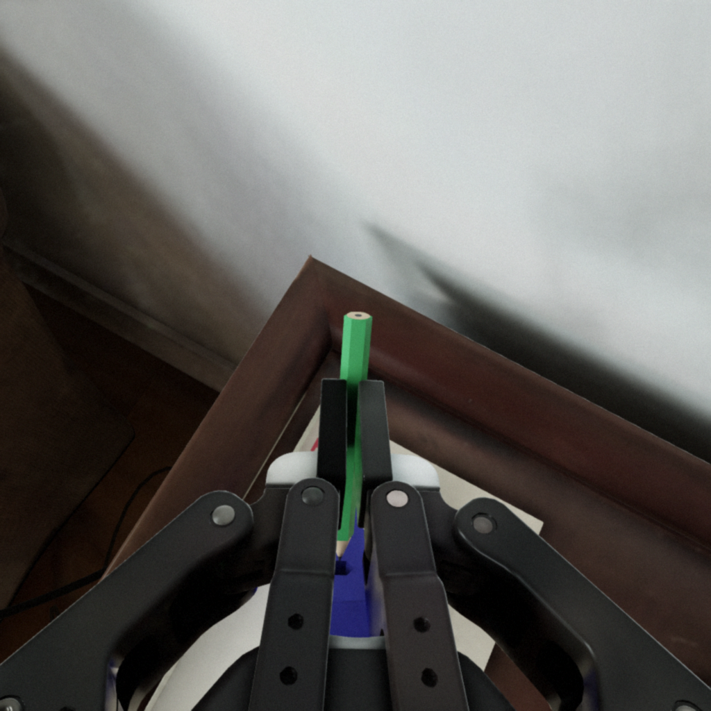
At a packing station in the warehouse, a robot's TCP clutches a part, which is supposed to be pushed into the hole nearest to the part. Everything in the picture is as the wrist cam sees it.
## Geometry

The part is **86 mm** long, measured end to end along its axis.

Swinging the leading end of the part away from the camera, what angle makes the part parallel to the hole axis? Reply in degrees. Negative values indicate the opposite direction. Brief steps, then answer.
If it were straight, the part would be seen about 56° from end-on
It's seen about 48° from end-on
Its rear end leans 56 - 48 = 8° toward the camera, so its leading end points away from the camera
Final answer: -8
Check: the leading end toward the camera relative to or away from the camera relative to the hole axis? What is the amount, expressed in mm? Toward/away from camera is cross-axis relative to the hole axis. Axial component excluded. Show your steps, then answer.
Leading end at [339, 560], hole at [340, 567]
Gap along the axis ≈ 2.5 mm
Pushed straight in, it lands at [339, 567]
Its miss has a component of 0.3 px away from the camera
Scale that way ≈ 1.83 px/mm
Offset = 0.3 / 1.83 = 0.2 mm
Final answer: away, 0.2 mm
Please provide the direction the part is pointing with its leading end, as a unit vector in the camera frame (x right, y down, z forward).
[-0.07, 0.92, 0.38]
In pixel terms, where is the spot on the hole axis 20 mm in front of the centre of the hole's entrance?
[343, 514]
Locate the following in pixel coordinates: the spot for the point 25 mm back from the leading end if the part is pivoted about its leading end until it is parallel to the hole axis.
[344, 492]
